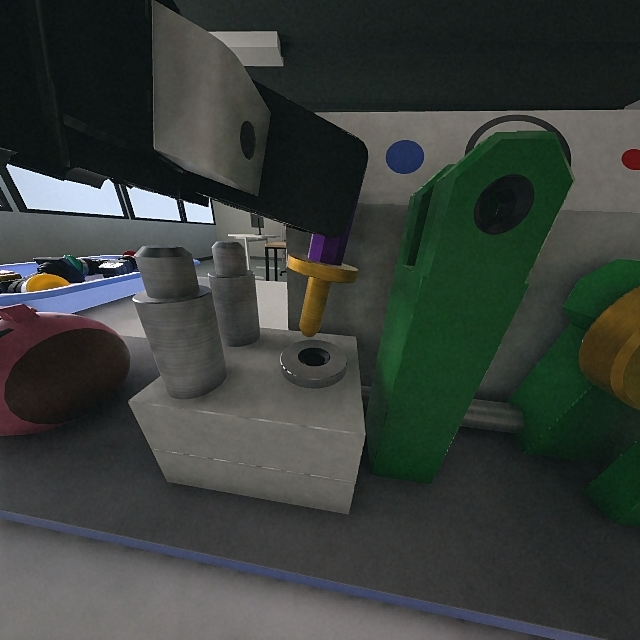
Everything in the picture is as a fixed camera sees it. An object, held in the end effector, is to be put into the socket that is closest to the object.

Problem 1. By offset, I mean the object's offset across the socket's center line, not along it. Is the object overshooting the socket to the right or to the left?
left

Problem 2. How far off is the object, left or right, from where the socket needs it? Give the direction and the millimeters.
2.6 mm left

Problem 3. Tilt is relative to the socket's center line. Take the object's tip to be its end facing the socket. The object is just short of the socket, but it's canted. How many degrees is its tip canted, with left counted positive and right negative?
+10°

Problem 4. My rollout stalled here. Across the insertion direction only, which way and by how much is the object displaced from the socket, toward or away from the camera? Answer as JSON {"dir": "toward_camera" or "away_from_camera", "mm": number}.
{"dir": "away_from_camera", "mm": 3.7}
